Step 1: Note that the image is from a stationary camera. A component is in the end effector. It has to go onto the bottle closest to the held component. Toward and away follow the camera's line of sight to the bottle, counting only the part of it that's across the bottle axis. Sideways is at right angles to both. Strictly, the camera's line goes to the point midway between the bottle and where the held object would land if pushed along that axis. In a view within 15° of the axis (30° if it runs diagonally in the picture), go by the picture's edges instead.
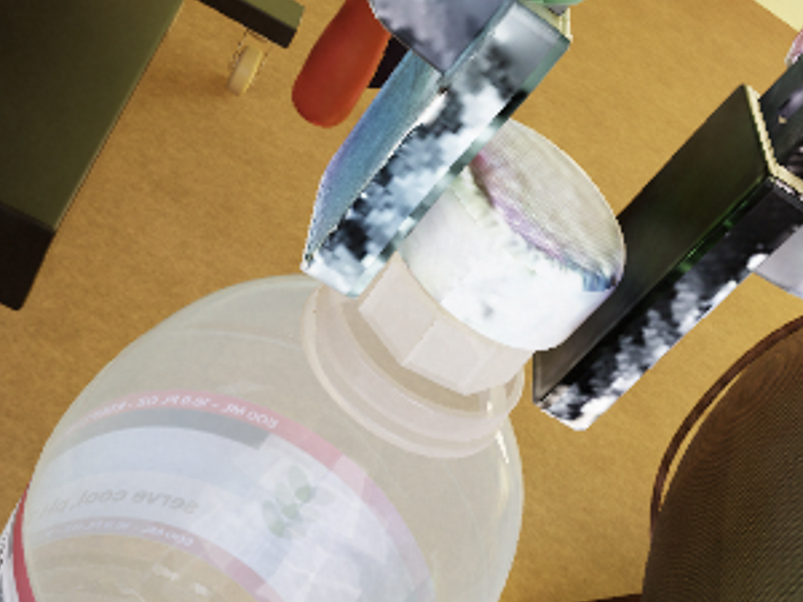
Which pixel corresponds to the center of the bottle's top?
[470, 279]
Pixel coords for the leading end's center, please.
[481, 256]
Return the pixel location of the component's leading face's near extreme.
[441, 307]
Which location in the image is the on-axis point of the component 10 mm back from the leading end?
[535, 198]
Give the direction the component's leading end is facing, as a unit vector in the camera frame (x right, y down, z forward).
[-0.55, 0.57, 0.61]
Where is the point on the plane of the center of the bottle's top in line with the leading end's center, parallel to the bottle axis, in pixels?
[473, 266]
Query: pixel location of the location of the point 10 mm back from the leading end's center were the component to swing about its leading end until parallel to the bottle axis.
[530, 193]
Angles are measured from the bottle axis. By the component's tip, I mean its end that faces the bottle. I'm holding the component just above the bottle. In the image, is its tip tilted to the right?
No
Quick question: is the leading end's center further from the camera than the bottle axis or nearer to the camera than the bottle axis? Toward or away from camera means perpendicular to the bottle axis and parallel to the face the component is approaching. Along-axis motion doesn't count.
Further
